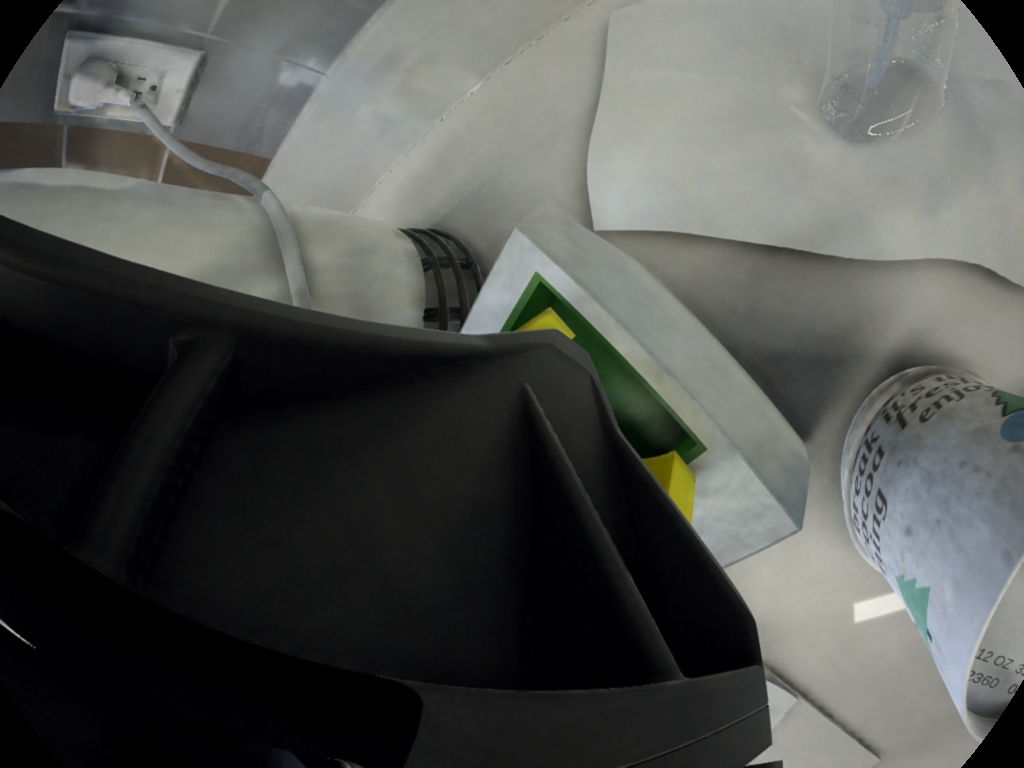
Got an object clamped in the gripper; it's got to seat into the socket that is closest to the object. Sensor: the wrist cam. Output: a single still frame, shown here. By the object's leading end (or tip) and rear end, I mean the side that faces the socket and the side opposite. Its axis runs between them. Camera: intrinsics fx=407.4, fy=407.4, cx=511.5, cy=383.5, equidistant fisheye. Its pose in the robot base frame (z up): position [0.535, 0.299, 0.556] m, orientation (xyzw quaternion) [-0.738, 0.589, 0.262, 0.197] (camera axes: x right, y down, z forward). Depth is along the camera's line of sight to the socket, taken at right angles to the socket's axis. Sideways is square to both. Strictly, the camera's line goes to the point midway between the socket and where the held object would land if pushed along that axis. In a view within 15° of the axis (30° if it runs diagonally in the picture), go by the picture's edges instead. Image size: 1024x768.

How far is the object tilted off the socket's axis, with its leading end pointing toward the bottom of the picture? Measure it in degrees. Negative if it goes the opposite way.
-10
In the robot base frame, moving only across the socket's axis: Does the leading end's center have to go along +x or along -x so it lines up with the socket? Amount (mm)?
3.9 mm +x
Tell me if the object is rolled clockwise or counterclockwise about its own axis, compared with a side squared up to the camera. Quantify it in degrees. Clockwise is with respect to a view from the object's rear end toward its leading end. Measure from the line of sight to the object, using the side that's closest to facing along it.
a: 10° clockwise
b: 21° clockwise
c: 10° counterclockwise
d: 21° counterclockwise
b
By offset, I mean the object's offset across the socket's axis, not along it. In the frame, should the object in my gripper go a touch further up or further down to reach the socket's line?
up
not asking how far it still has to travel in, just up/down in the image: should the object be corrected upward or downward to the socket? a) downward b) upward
b
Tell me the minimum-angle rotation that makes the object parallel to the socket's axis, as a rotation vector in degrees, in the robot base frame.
[-14, -1, -5]
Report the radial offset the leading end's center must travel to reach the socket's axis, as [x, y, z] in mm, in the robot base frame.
[3.9, 6.1, 1.3]
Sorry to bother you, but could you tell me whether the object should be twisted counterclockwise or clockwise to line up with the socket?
Counterclockwise
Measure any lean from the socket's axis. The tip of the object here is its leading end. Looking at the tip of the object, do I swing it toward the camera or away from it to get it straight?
Toward
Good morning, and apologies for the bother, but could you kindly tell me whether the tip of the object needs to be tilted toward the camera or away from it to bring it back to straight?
Toward
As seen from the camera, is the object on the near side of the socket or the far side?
near
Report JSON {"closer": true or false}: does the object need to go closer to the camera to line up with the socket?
{"closer": false}
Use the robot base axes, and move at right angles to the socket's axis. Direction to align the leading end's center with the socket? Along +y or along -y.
+y
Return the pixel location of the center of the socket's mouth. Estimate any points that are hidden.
(585, 394)
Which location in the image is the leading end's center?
(588, 423)
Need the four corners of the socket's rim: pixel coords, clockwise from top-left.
(540, 280), (697, 444), (623, 498), (494, 354)
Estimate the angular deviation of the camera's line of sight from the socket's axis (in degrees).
38
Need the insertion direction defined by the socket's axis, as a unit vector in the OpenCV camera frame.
[0.64, -0.33, 0.69]
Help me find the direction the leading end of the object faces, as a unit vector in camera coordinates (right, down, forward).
[0.42, -0.37, 0.83]
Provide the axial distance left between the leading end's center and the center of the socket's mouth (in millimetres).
8.6
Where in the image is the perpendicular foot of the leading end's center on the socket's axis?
(570, 405)
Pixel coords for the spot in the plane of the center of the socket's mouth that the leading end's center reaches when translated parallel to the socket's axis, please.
(602, 411)
